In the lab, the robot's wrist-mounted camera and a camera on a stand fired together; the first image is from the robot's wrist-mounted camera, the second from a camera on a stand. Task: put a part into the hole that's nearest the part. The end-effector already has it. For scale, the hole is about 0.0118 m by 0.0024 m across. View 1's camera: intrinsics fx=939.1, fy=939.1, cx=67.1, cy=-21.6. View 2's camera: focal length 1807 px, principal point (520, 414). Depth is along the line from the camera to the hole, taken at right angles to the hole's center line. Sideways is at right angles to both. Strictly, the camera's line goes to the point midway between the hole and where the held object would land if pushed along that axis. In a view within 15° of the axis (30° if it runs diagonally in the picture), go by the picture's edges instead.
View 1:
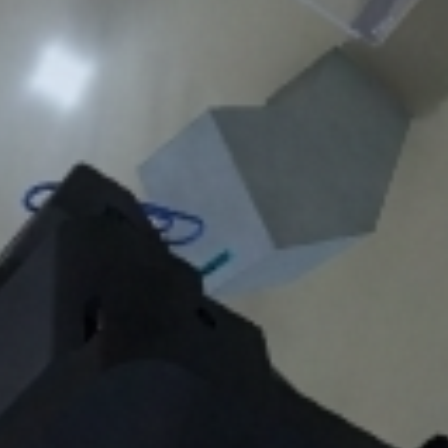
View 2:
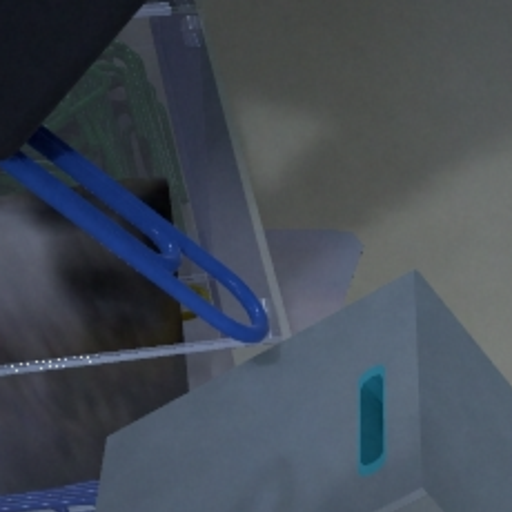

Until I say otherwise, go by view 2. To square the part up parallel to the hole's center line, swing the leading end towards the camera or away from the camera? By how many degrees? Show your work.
If it were straight, the part would be seen about 62° from end-on
It's seen about 74° from end-on
Its rear end leans 74 - 62 = 12° away from the camera, so its leading end points towards the camera
Answer: away, 12°
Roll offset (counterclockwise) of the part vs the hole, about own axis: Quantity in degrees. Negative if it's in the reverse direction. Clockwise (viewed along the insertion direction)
9
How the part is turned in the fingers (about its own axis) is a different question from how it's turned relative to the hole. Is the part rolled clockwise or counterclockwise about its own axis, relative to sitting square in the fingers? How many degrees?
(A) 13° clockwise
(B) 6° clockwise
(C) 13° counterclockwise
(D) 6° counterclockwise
B
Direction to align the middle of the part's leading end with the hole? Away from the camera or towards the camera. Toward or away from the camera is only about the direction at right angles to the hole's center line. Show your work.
View 2: leading end at (267, 332), hole at (371, 418)
View 1: leading end at (198, 235), hole at (214, 264)
Let g be the gap along the axis, d the offset away from view 2's camera, and s the offset to the right in view 2
s ≈ -1.7 mm
In view 2 it looks 11.9 mm out along the axis: 0.85 g + 0.53 d = 11.9
In view 1 it looks 2.3 mm out along the axis: 0.68 g - 0.54 d - 0.5 s = 2.3
Solving: g = 8.8 mm, d = 8.4 mm
Answer: towards
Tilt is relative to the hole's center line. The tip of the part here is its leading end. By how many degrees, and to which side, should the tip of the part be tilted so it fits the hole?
10° to the left
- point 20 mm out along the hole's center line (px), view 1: (155, 274)
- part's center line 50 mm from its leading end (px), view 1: (30, 191)
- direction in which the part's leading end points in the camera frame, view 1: [0.77, 0.33, 0.55]
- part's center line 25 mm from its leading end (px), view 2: (34, 155)
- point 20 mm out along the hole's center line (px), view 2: (232, 263)
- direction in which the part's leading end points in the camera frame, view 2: [0.72, 0.57, 0.40]
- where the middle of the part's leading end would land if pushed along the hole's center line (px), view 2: (324, 395)
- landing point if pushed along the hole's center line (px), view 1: (223, 232)
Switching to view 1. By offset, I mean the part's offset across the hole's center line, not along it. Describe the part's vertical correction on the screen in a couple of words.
Move it down
